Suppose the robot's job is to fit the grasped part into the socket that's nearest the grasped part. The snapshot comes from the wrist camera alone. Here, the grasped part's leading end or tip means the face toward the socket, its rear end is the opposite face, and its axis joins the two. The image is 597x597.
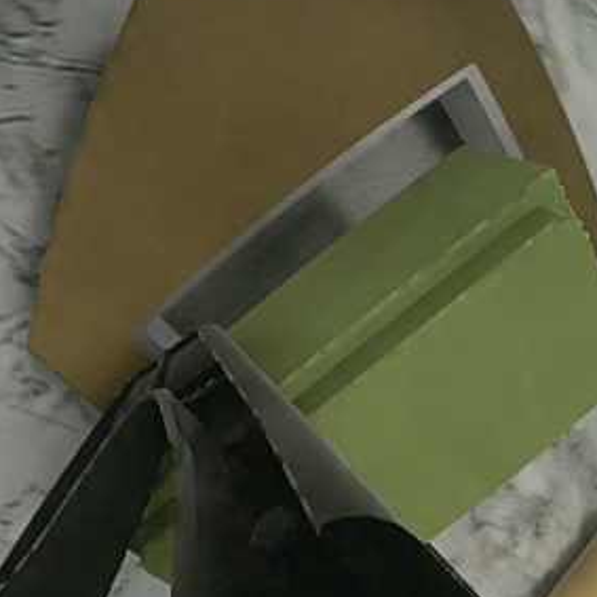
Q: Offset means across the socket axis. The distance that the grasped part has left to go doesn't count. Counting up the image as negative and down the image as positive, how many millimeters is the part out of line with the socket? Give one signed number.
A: +9.2 mm

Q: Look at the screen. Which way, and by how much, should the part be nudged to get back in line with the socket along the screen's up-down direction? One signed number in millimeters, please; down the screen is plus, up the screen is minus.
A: -9.2 mm

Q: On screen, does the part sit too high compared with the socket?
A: No

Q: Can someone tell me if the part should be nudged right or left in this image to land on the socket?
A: It should be nudged right.
